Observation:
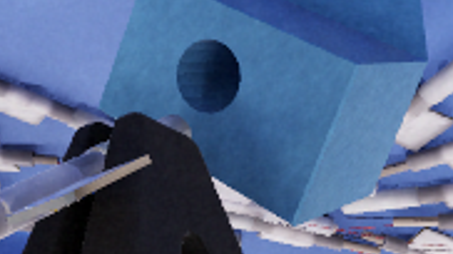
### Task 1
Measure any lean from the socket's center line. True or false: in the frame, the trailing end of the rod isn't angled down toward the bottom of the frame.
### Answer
False
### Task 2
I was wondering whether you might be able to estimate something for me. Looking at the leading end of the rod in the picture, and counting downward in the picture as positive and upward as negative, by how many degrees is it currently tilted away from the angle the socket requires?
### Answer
-7.8°
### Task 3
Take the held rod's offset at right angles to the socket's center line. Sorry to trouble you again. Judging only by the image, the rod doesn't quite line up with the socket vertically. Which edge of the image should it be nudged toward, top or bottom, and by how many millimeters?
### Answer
Top, 7.6 mm
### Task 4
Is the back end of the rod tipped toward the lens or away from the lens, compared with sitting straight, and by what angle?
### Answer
Toward the lens, 2.8°
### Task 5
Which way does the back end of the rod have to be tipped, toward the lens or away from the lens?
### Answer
Away from the lens
